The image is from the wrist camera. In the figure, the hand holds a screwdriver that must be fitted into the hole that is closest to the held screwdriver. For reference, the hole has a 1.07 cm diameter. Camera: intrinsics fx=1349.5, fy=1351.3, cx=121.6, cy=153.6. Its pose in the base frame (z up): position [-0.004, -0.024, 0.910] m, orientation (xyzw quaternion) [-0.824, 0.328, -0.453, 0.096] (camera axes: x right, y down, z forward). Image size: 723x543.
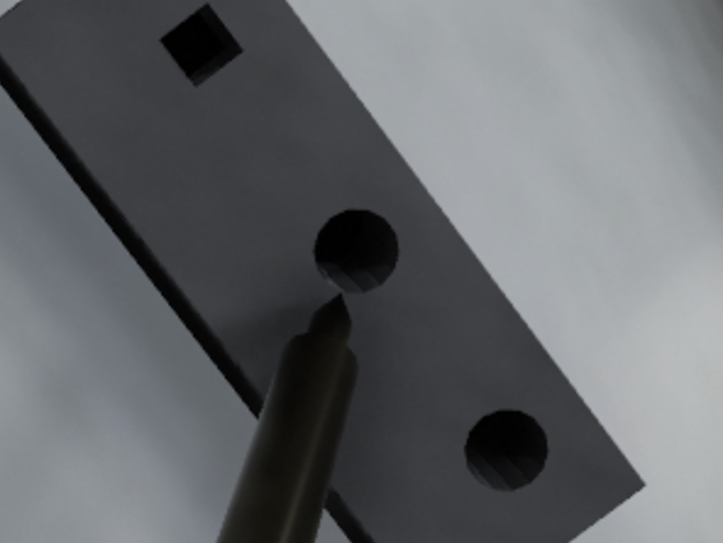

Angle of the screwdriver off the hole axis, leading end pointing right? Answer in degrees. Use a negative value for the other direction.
19
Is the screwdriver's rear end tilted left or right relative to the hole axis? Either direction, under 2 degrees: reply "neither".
left
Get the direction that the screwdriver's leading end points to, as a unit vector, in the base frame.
[1.00, 0.05, -0.05]
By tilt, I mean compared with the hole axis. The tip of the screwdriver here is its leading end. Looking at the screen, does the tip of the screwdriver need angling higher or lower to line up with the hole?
Lower
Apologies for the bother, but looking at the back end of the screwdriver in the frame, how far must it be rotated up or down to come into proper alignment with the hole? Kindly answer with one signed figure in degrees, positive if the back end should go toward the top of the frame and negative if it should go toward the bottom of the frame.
+23°
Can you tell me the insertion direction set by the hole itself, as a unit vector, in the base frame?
[0.84, -0.05, -0.54]
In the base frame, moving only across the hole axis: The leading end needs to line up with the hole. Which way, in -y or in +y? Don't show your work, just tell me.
+y
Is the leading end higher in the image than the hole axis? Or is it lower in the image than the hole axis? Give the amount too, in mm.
lower, 5.1 mm
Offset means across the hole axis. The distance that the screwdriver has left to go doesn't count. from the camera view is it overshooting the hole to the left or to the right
to the left
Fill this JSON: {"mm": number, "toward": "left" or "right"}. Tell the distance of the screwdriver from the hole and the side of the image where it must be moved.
{"mm": 1.9, "toward": "right"}
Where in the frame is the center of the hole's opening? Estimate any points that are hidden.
[356, 251]
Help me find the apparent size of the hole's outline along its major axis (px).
86 px
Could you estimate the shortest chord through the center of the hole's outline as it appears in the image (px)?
83 px
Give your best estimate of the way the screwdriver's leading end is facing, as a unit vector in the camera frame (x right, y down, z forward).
[0.30, -0.47, 0.83]
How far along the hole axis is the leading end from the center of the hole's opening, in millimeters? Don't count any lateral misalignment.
Can't tell exactly from nearly end-on: probably 0 to 4 mm. A side view would help.
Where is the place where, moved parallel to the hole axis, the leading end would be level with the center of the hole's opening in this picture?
[340, 291]
